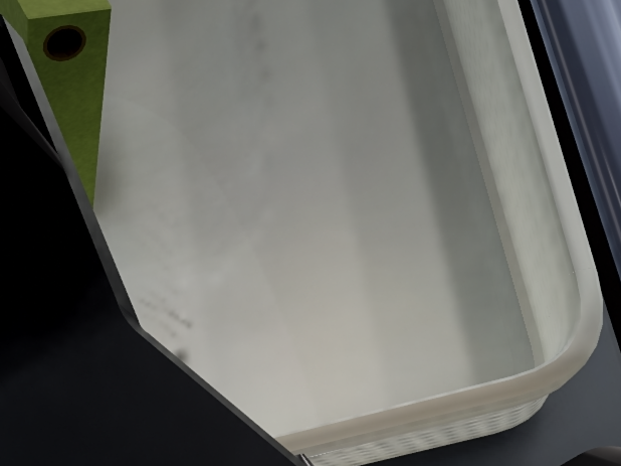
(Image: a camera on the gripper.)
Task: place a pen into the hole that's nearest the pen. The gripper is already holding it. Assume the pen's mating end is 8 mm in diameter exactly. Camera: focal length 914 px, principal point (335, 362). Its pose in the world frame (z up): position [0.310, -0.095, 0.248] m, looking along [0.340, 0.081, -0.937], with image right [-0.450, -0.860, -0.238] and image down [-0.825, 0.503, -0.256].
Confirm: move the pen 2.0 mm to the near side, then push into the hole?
Not yet. That move goes the wrong way. Move the pen 2.0 mm to the far side. Then slide it straight in.

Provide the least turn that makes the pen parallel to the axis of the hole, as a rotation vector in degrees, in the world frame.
[0, 0, 1]

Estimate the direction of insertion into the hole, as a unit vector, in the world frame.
[1.00, 0.04, 0.00]

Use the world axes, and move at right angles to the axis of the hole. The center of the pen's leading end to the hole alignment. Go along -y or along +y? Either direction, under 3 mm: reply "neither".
neither

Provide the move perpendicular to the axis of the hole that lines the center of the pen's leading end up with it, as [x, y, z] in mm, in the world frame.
[0.0, 0.6, -2.0]
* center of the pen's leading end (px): (295, 450)
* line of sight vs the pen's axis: 73.2 degrees
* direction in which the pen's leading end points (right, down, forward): [-0.46, -0.81, 0.35]
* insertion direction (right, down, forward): [-0.49, -0.80, 0.34]
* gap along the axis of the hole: 120.3 mm
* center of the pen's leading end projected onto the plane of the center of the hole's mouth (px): (62, 37)
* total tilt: 1.5 degrees
